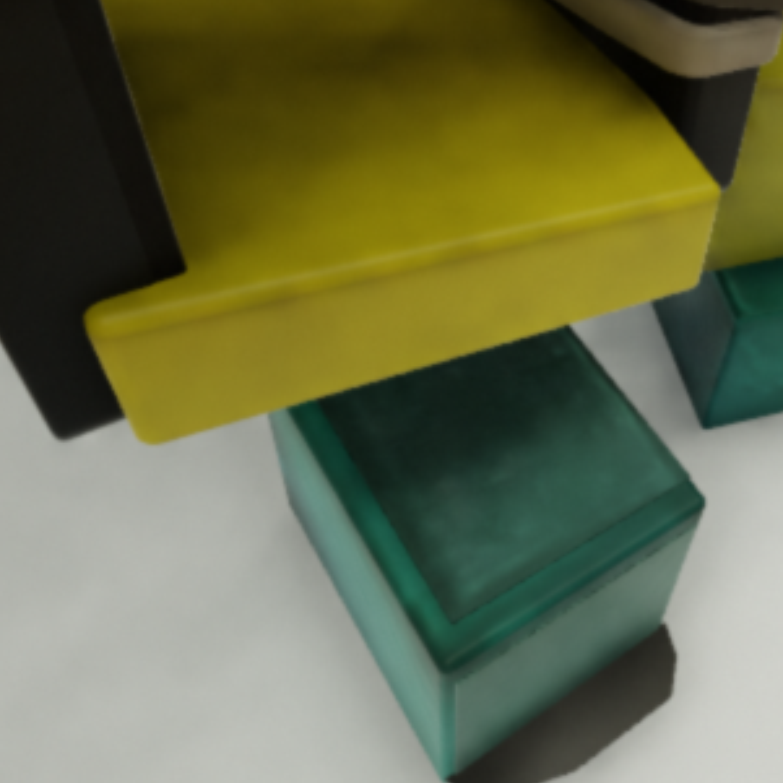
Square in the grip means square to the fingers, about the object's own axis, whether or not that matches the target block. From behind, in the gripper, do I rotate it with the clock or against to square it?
against
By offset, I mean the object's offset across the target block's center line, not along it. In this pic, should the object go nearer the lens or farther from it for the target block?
Nearer
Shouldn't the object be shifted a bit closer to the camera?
Yes
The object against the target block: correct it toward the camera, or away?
toward the camera
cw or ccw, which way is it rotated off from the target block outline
cw
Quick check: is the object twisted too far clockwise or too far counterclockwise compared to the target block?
clockwise
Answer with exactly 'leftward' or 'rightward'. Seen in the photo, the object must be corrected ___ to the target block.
rightward
